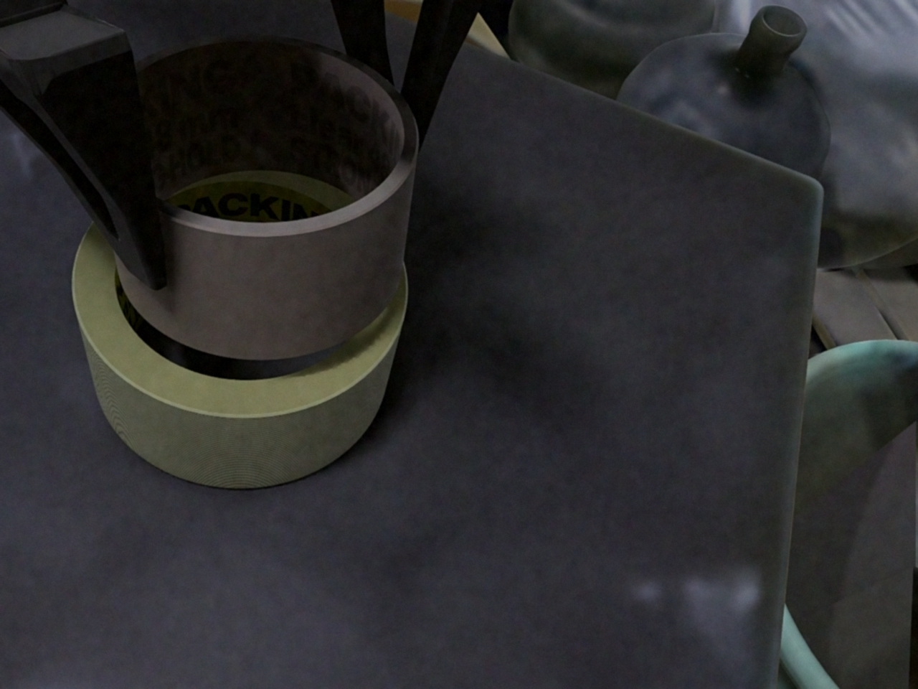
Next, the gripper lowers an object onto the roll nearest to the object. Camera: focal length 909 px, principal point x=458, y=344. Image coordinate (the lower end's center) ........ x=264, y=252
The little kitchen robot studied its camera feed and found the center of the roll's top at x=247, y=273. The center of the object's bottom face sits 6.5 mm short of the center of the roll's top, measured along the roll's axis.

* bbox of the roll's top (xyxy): [71, 155, 408, 417]
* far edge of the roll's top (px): x=250, y=154
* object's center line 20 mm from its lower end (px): x=262, y=203
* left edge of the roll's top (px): x=71, y=266
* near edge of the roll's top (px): x=242, y=418
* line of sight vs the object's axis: 45.0 deg
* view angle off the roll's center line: 37.4 deg
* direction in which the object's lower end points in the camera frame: [-0.14, 0.63, 0.76]
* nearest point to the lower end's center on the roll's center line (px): x=247, y=260
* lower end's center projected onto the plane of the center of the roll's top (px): x=263, y=265
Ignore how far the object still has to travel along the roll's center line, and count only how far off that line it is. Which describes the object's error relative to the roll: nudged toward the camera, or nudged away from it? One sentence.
It's nudged away from the camera.
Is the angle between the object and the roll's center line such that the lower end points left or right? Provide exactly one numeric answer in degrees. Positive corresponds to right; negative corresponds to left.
2.7
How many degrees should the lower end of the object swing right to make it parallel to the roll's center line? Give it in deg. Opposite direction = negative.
-2.7
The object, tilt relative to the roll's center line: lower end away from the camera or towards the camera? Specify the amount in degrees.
6.2 deg towards
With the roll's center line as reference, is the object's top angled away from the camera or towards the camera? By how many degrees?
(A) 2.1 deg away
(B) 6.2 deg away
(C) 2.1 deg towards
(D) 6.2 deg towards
B
